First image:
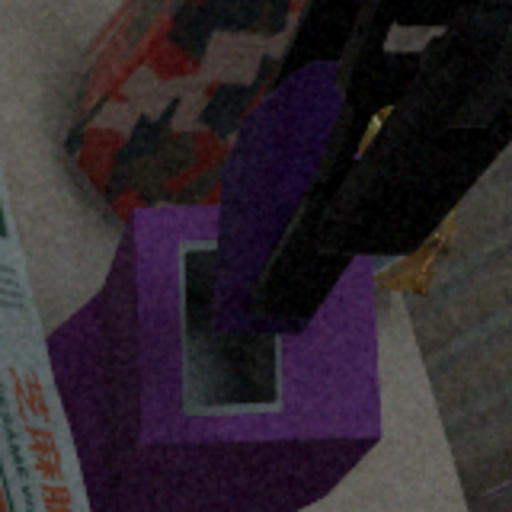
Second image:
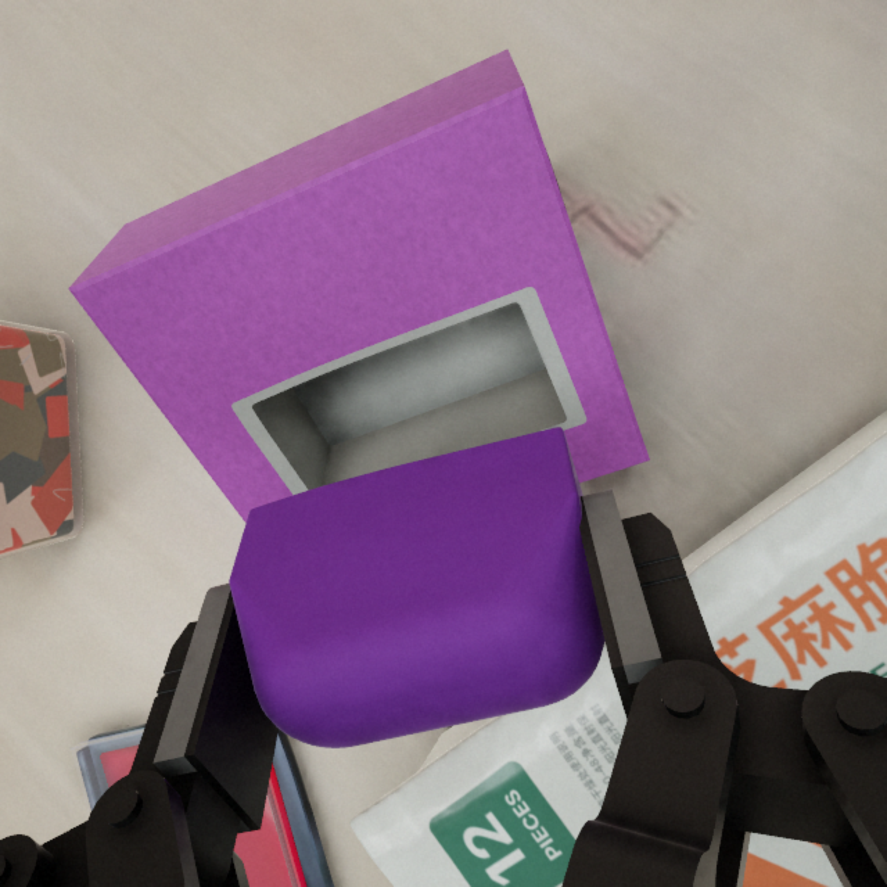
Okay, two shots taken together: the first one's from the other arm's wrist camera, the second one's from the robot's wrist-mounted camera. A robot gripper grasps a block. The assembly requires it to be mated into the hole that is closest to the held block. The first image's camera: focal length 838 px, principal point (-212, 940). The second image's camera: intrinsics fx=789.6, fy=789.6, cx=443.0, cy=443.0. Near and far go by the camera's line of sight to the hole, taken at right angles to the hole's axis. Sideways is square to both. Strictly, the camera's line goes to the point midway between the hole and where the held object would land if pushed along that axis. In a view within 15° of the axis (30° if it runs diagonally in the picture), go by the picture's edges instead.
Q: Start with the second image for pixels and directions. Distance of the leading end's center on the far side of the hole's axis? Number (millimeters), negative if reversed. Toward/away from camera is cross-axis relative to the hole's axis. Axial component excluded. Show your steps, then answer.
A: The second image: leading end at (425, 521), hole at (409, 412)
The first image: leading end at (261, 253), hole at (230, 326)
Let g be the gap along the axis, d the offset away from the second image's camera, and s the offset to the right in the second image
s ≈ 3.8 mm
In the second image it looks 21.4 mm out along the axis: 0.55 g + 0.84 d - 0.02 s = 21.4
In the first image it looks 20.6 mm out along the axis: 0.7 g - 0.06 d - 0.71 s = 20.6
Solving: g = 33.6 mm, d = 3.6 mm
Answer: 3.6

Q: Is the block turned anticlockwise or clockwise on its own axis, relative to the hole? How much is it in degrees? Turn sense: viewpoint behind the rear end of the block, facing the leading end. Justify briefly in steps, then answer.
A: Across its leading end, its midline runs from (280, 556) to (580, 483)
Matched to the hole, that would run from (286, 566) to (576, 472)
So it's rolled about 5° clockwise
Answer: Clockwise, 5°

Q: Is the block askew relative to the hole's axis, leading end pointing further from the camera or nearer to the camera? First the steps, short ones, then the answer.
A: If it were straight, the block would be seen about 41° from end-on
It's seen about 43° from end-on
Its rear end leans 43 - 41 = 2° further from the camera, so its leading end points nearer to the camera
Answer: Nearer
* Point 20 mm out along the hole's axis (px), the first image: (256, 281)
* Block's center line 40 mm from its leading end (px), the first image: (323, 135)
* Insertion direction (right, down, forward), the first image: [0.06, 0.08, 0.99]
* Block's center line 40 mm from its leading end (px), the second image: (425, 695)
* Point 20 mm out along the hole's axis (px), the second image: (407, 464)
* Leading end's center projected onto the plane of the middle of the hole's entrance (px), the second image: (425, 425)
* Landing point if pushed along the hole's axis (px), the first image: (217, 331)
